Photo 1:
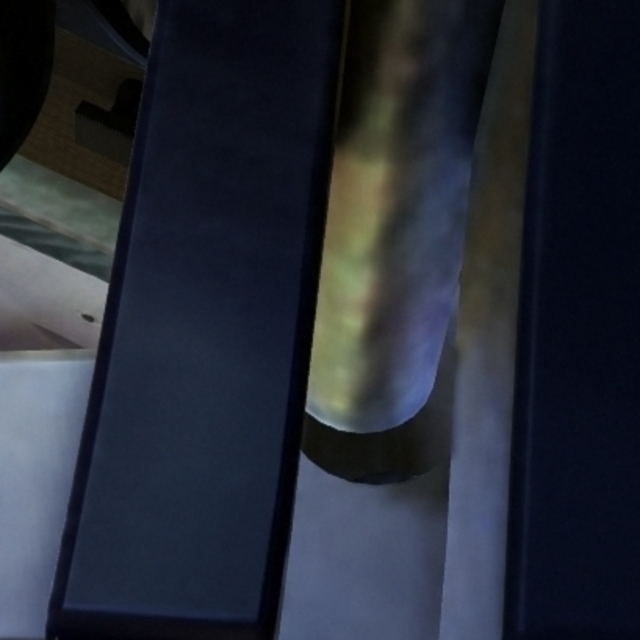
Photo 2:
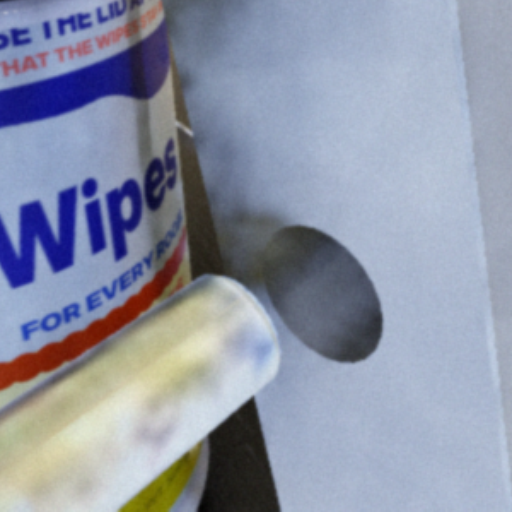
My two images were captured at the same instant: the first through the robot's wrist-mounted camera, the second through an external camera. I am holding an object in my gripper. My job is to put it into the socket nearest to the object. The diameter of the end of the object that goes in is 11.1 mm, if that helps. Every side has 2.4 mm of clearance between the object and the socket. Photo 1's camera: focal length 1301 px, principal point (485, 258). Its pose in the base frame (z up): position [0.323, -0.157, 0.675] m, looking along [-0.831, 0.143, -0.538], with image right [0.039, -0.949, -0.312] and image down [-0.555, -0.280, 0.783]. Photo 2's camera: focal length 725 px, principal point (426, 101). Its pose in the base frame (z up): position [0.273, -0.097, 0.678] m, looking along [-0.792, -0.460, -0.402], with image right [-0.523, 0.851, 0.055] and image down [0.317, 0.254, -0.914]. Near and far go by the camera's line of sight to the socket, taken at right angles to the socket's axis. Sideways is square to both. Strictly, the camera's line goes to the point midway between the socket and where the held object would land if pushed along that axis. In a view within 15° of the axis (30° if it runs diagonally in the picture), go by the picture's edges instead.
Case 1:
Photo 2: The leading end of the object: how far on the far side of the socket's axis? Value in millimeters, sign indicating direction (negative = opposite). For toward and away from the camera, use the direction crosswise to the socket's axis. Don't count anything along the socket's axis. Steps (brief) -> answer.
Photo 2: leading end at (244, 321), socket at (319, 295)
Photo 1: leading end at (360, 375), socket at (379, 396)
Let g be the gap along the axis, d the offset away from photo 2's camera, and s the offset downward in photo 2
s ≈ -2.6 mm
In photo 2 it looks 6.6 mm out along the axis: 0.8 g + 0.6 d + 0.01 s = 6.6
In photo 1 it looks -1.3 mm across the axis (right is positive): 0.89 d - 0.45 s = -1.3
Solving: g = 10.4 mm, d = -2.8 mm
Answer: -2.8

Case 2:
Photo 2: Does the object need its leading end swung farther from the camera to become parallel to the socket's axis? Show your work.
If it were straight, the object would be seen about 58° from end-on
It's seen about 66° from end-on
Its tail end leans 66 - 58 = 8° farther from the camera, so its leading end points closer to the camera
Answer: yes
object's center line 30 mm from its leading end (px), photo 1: (401, 105)
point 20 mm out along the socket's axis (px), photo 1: (371, 266)
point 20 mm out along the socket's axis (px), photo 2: (163, 424)
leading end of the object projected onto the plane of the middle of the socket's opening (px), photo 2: (317, 264)
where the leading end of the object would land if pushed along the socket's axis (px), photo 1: (365, 436)
